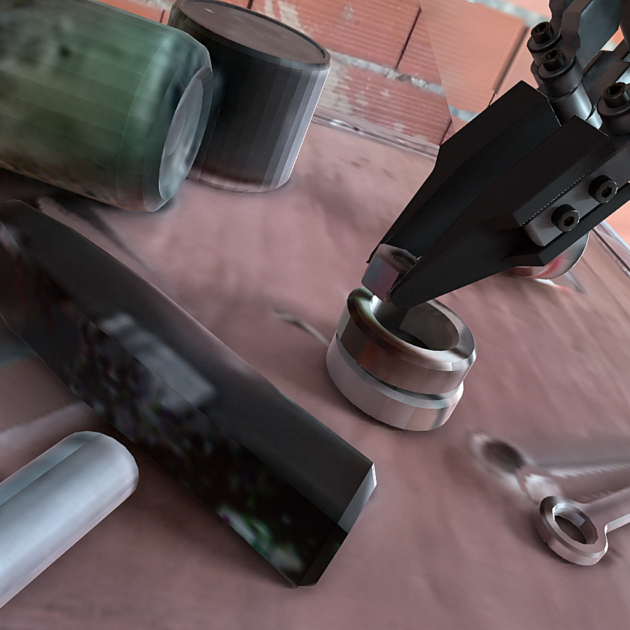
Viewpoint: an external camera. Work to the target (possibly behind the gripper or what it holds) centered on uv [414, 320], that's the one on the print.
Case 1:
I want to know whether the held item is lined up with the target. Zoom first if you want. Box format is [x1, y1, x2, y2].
[230, 190, 510, 470]
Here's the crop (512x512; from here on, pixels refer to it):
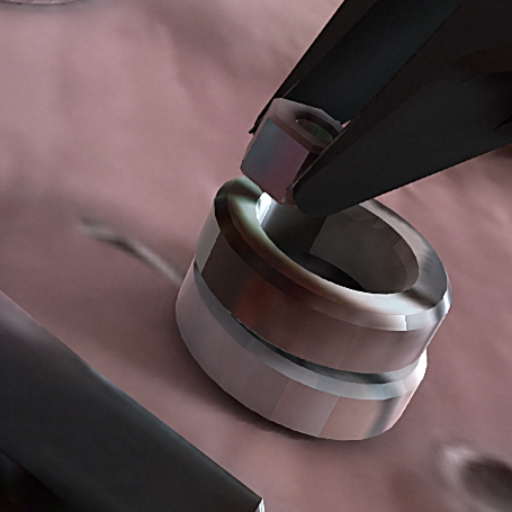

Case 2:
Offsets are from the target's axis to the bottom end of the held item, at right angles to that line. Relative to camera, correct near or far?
Far

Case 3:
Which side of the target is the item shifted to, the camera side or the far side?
The camera side, 4.6 mm.

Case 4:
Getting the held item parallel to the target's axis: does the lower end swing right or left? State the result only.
Right

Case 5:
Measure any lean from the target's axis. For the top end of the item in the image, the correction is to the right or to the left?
left

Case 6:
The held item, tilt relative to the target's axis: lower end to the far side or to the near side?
Near side

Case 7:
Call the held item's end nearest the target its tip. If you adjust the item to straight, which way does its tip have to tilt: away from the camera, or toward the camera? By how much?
Away from the camera, 4.3 degrees
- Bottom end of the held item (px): (284, 184)
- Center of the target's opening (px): (337, 237)
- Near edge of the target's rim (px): (320, 277)
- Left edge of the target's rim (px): (260, 199)
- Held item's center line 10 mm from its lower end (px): (317, 126)
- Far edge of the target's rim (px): (353, 202)
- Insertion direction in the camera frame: [-0.34, 0.79, 0.52]
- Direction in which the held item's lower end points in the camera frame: [-0.42, 0.79, 0.46]
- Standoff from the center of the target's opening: 6.4 mm
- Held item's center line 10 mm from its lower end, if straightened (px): (312, 126)
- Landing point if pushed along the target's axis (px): (266, 219)
